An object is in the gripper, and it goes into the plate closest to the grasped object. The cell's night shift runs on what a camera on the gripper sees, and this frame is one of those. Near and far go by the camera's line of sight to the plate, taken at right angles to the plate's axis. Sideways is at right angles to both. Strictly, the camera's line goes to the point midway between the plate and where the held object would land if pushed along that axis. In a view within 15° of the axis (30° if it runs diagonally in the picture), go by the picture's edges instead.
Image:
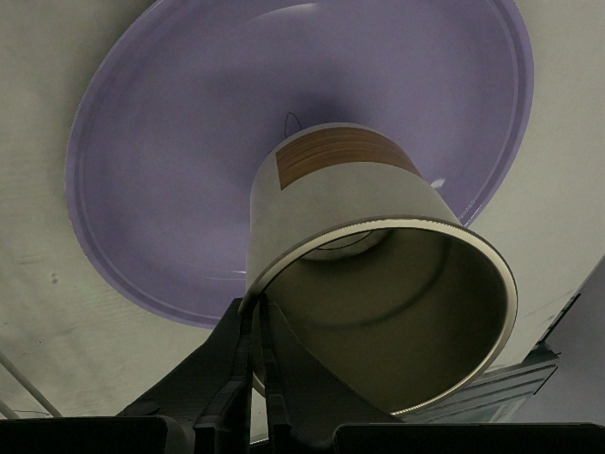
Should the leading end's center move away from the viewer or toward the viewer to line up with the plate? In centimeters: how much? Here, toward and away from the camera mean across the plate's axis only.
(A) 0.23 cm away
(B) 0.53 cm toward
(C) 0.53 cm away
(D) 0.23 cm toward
A
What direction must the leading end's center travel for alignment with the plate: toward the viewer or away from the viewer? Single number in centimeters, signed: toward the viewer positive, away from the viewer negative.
-0.23
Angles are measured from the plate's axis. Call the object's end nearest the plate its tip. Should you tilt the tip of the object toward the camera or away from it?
toward
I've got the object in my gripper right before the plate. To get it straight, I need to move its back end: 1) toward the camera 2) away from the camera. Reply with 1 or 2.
2
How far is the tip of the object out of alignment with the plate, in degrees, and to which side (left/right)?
6 degrees, right
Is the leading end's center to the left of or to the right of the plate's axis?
Right
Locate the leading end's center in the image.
[330, 198]
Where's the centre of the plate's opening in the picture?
[315, 193]
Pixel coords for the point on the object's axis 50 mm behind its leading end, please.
[355, 274]
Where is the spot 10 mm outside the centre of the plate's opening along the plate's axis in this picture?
[323, 208]
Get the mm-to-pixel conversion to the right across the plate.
2.4
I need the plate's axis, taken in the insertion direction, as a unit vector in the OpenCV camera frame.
[-0.28, -0.71, 0.65]
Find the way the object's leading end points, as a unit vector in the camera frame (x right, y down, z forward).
[-0.07, -0.57, 0.82]
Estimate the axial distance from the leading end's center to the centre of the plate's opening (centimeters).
0.90 cm
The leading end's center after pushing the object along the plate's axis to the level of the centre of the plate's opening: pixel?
[323, 184]
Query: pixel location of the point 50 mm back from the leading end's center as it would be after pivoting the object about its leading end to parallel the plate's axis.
[382, 292]
